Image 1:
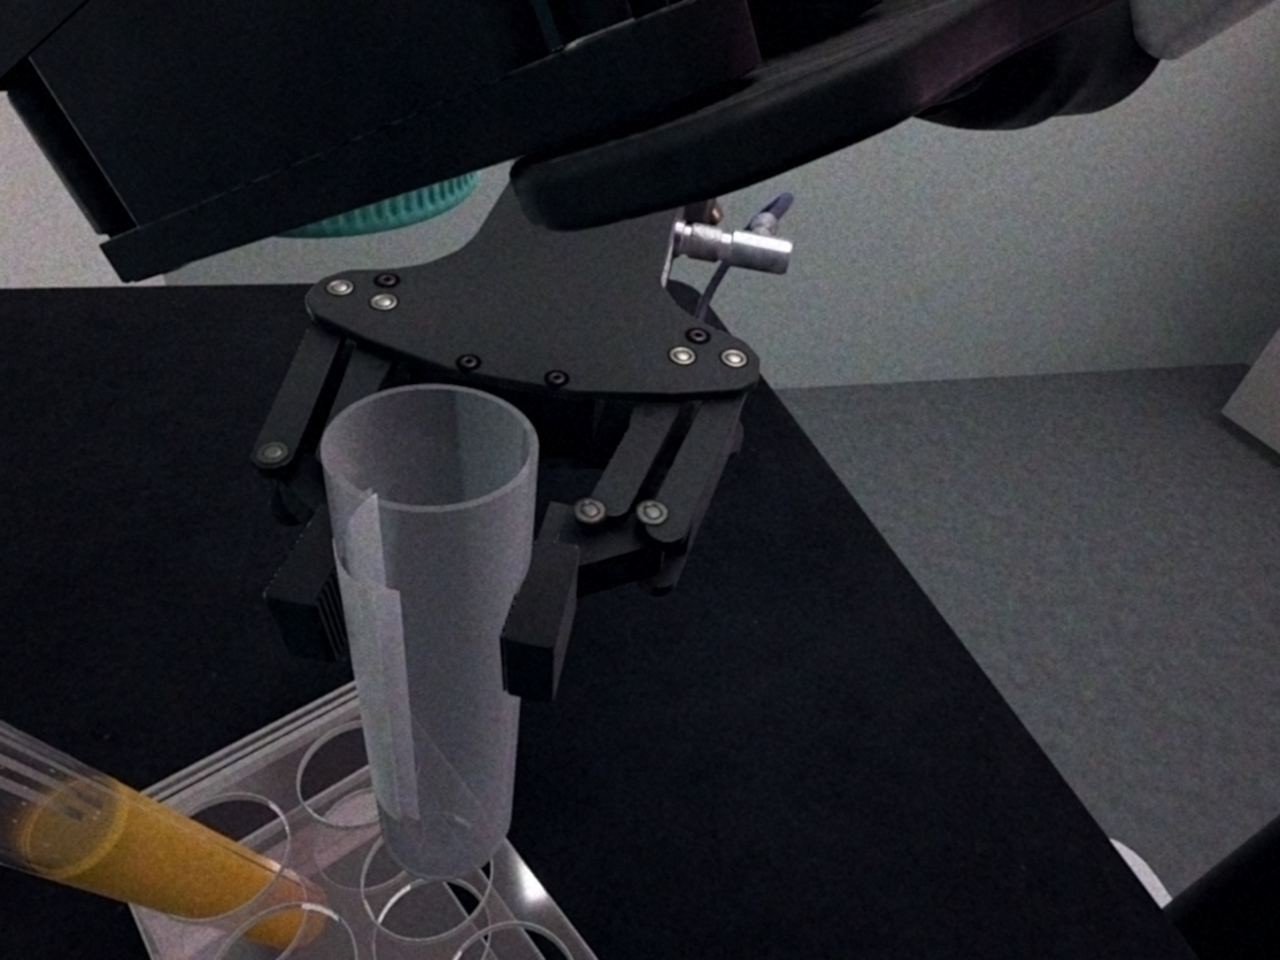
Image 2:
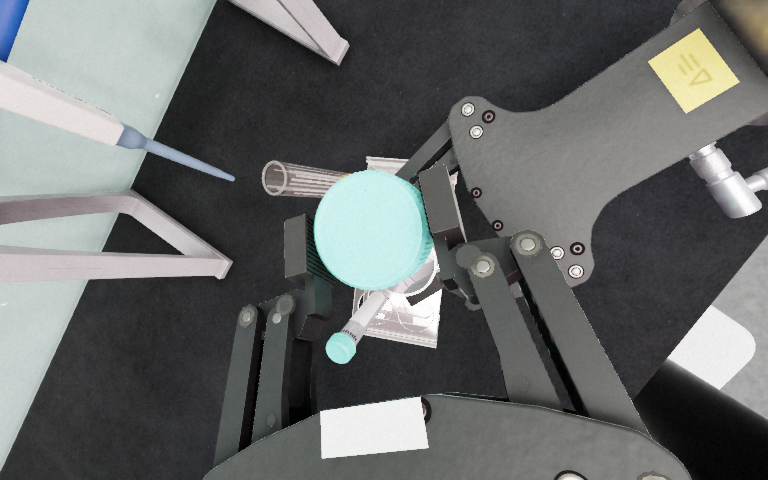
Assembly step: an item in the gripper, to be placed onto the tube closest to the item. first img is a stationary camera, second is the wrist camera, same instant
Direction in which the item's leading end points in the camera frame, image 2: [0.27, -0.04, 0.96]
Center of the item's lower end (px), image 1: (329, 173)
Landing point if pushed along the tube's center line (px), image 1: (354, 401)
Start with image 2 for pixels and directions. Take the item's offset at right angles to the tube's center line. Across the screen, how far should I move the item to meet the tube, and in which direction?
3 mm to the right
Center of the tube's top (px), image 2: (402, 262)
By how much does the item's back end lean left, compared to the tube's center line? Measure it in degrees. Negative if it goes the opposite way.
+4.3
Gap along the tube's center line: 31 mm
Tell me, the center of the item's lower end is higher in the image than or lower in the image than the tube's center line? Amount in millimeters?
14 mm higher
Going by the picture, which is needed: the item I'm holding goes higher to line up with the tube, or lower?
lower
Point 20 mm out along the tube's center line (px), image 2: (394, 269)
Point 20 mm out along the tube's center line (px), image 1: (427, 305)
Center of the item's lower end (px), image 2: (380, 230)
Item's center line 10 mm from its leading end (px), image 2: (370, 230)
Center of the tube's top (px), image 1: (432, 441)
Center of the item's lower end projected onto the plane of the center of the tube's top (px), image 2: (396, 228)
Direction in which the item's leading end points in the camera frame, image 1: [-0.07, 0.75, 0.66]
